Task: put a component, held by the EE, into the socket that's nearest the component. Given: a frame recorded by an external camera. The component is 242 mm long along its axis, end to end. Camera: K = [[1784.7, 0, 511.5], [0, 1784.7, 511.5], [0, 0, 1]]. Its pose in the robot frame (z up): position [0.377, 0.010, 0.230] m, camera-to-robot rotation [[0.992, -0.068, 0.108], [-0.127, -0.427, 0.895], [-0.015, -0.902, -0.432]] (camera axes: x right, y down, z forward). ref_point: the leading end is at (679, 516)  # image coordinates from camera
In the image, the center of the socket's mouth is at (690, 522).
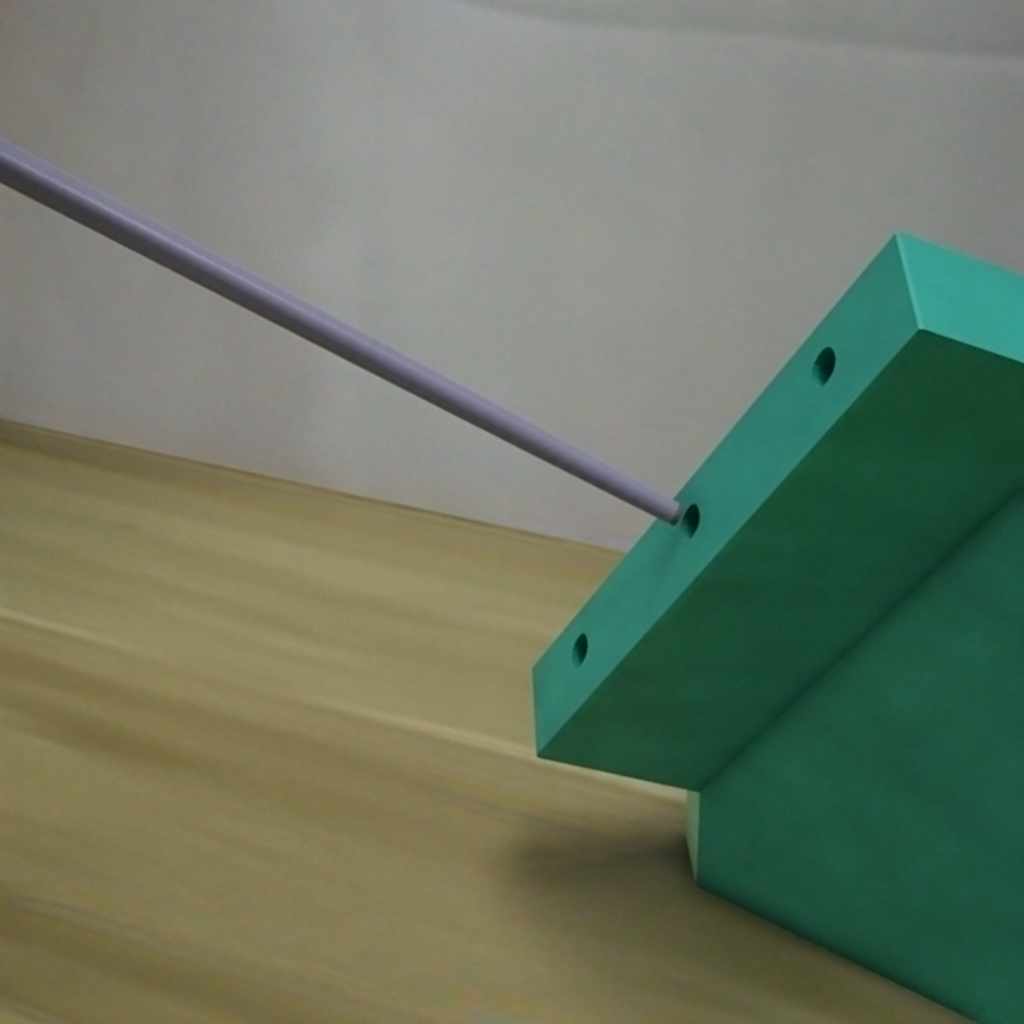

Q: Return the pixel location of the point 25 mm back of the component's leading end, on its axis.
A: (551, 449)
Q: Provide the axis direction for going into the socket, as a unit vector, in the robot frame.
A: [0.92, 0.10, -0.38]
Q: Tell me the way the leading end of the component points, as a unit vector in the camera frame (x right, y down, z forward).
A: [0.89, 0.46, 0.04]
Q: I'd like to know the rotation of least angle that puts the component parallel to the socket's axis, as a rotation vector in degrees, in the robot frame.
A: [9, -5, 20]
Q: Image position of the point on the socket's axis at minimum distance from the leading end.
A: (679, 519)
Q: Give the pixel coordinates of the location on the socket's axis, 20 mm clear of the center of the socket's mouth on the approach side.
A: (587, 494)
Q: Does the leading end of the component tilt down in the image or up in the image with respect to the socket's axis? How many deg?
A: 12° down
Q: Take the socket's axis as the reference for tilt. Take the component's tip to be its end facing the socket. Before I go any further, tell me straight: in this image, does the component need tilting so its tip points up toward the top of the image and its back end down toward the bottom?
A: Yes
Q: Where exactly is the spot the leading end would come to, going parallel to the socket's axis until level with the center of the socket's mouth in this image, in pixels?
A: (690, 519)
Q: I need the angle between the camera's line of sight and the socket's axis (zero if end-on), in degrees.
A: 64
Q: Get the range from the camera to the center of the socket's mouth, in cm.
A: 31.1 cm
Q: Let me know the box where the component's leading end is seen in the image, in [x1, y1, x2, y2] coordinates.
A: [674, 506, 685, 526]
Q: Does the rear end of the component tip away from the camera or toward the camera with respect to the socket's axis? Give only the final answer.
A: away
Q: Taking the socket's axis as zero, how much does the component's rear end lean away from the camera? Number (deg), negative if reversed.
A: 19
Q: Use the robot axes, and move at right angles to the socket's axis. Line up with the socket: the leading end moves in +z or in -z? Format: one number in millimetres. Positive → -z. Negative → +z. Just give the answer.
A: 0.4
